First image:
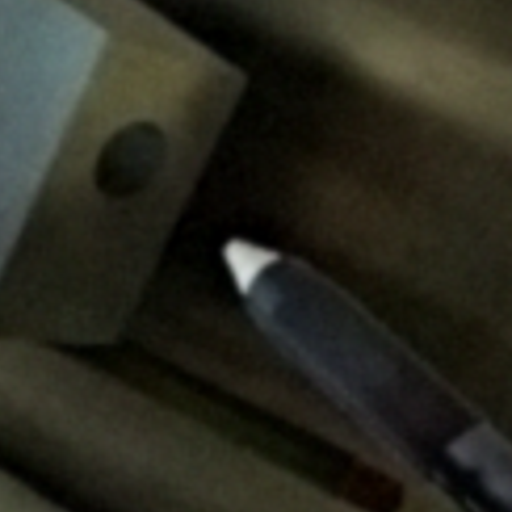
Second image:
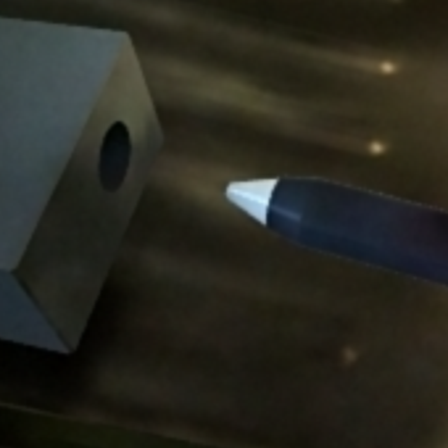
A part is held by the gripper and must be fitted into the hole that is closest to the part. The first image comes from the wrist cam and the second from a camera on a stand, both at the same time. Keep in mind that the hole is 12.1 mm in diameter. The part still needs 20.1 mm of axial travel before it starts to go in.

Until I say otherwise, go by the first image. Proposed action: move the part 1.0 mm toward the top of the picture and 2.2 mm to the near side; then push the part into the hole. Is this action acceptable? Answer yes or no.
No. Swing the part's rear end 4° toward the top of the picture and 4° to the near side, pivoting on its leading end. Then make that move, and guide it straight in.
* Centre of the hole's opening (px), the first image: [130, 160]
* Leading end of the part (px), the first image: [231, 246]
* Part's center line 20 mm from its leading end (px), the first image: [330, 337]
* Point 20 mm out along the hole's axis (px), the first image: [226, 234]
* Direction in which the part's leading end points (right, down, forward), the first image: [-0.72, -0.61, 0.33]
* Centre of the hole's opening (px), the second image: [115, 157]
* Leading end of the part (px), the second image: [228, 190]
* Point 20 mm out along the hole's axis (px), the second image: [229, 175]
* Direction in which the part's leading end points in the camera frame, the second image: [-0.93, -0.26, 0.27]
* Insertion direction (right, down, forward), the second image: [-0.95, -0.16, 0.25]
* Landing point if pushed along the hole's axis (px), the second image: [114, 171]
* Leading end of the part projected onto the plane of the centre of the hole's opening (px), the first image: [134, 172]
